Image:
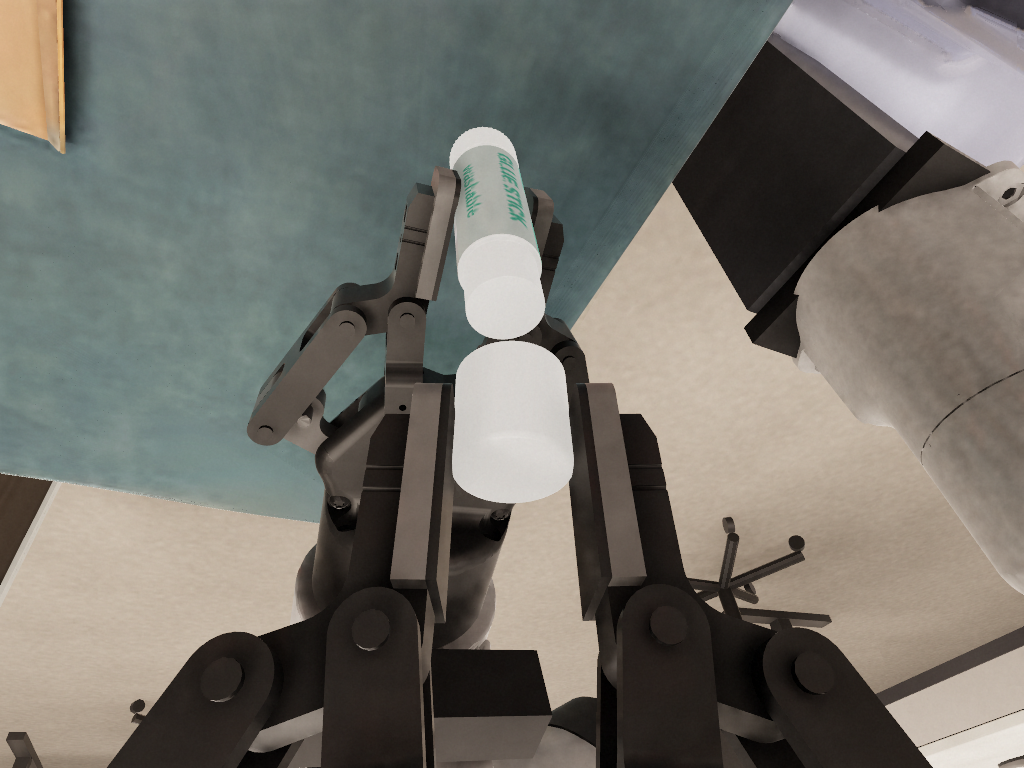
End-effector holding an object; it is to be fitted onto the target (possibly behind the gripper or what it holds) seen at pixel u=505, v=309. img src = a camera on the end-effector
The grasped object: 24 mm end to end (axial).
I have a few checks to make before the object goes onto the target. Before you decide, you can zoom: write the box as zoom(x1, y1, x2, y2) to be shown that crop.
zoom(300, 90, 670, 460)
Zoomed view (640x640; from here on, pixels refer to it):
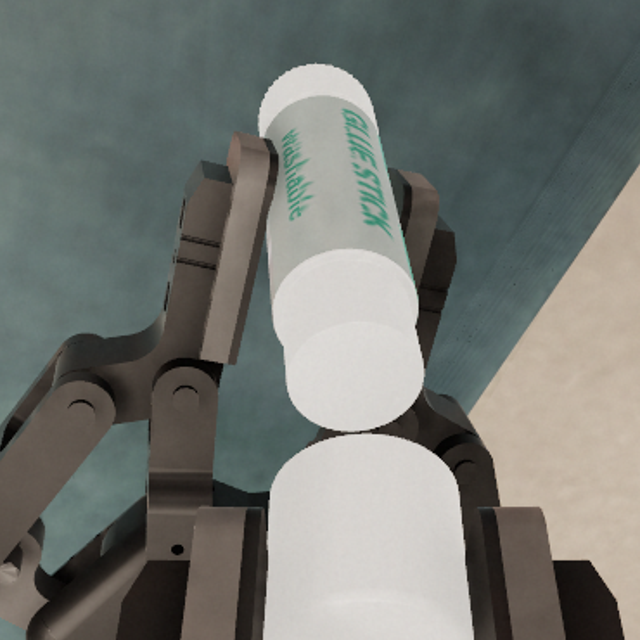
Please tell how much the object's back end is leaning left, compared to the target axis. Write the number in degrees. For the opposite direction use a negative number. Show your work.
Leading end at [364, 500]
20 mm back along its center line: [367, 632]
If it were straight, that would be at [382, 628]
The difference has a component of 15.5 px left
At about 8.95 px/mm, that's 15.5 / 8.95 = 1.7 mm
Its back end leans asin(1.7 / 20) = 5° that way, so its leading end points right
So: 5
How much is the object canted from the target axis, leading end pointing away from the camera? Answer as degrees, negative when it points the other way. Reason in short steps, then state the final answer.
Leading end at [364, 500]
20 mm back along its center line: [367, 632]
If it were straight, that would be at [382, 628]
The difference has a component of 2.7 px away from the camera
At about 5.43 px/mm, that's 2.7 / 5.43 = 0.5 mm
Its back end leans asin(0.5 / 20) = 1° that way, so its leading end points towards the camera
So: -1
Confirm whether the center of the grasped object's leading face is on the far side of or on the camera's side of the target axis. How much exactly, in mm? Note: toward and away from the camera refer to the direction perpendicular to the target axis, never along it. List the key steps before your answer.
Leading end at [364, 500], target at [356, 380]
Gap along the axis ≈ 28.3 mm
Pushed straight on, it lands at [344, 360]
Its miss has a component of 21.4 px towards the camera
Scale that way ≈ 5.43 px/mm
Offset = 21.4 / 5.43 = 3.9 mm
So: camera's side, 3.9 mm
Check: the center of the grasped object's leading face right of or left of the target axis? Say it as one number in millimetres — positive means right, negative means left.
-1.3
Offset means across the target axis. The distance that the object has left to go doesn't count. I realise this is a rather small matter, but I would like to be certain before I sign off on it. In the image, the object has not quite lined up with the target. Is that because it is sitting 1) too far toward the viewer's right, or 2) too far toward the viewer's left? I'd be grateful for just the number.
2
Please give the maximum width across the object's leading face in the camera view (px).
188 px
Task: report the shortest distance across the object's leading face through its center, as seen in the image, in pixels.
127 px
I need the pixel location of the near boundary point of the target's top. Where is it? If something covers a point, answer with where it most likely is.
[347, 323]
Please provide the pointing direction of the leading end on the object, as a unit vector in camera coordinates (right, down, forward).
[-0.02, -0.74, 0.67]
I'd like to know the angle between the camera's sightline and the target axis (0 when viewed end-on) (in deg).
39°
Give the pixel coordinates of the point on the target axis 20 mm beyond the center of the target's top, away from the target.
[370, 475]
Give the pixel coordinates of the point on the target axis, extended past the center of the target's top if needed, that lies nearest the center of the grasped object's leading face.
[377, 520]
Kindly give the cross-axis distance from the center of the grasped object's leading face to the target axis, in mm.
4.1 mm
